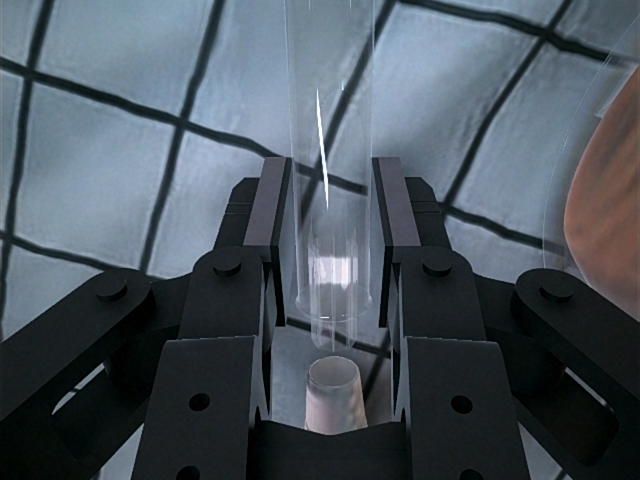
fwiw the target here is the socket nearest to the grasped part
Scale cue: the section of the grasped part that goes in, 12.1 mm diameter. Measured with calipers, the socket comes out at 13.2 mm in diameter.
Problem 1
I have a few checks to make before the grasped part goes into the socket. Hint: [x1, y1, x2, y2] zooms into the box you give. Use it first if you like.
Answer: [230, 160, 500, 430]
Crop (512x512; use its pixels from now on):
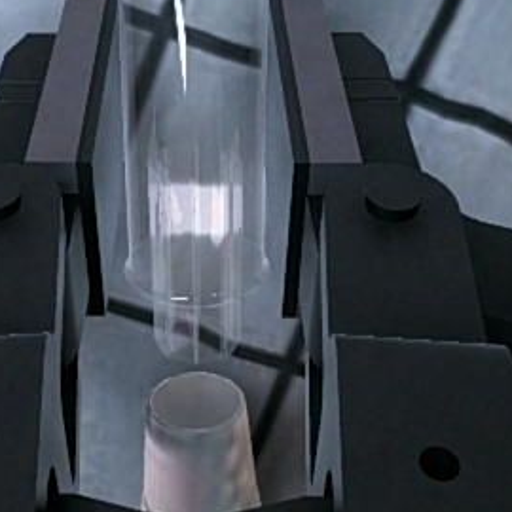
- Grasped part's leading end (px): (197, 338)
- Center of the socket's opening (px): (195, 400)
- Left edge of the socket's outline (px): (151, 402)
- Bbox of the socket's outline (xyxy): [152, 373, 240, 429]
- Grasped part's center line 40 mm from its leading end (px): (193, 88)
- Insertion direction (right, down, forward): [0.05, 0.92, 0.39]
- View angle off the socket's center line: 53°
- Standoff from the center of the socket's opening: 8.5 mm
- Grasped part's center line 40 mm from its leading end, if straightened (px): (185, 84)
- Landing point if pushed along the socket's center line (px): (199, 385)
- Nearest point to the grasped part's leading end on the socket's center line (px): (193, 352)
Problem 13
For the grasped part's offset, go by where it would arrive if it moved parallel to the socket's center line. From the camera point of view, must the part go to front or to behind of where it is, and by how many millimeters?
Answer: To front, 3.5 mm
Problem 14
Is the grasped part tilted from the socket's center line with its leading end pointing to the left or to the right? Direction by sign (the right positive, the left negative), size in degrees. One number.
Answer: -1
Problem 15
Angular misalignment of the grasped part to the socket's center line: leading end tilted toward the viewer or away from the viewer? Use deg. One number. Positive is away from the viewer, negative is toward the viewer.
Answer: 2
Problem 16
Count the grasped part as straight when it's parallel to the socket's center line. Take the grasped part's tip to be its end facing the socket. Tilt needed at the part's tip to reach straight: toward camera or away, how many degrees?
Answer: Toward, 2°
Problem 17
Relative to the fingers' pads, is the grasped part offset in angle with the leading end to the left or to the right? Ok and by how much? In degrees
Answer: Right, 1°
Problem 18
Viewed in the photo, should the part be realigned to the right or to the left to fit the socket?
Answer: Left
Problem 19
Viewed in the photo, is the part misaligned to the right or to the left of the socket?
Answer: Right
